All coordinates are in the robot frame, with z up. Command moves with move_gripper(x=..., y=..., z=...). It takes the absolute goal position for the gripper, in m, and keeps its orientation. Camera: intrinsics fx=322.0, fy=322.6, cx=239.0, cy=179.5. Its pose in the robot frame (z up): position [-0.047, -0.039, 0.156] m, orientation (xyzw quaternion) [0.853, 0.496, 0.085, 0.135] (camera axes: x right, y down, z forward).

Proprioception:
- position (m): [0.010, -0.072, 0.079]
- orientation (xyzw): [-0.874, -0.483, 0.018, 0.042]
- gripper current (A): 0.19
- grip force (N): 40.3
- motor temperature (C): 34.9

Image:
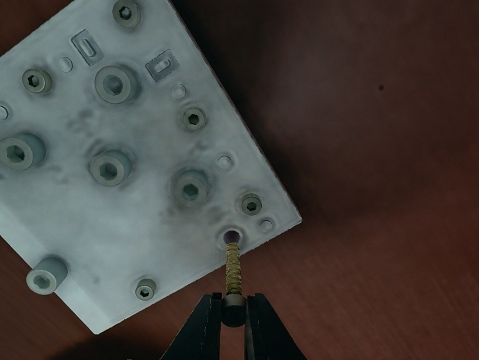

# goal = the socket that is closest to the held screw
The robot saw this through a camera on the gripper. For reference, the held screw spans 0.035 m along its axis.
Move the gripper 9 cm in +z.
move_gripper(x=0.010, y=-0.072, z=0.169)
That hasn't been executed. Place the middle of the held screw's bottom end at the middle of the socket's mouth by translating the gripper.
move_gripper(x=0.013, y=-0.074, z=0.067)
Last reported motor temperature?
34.9 C
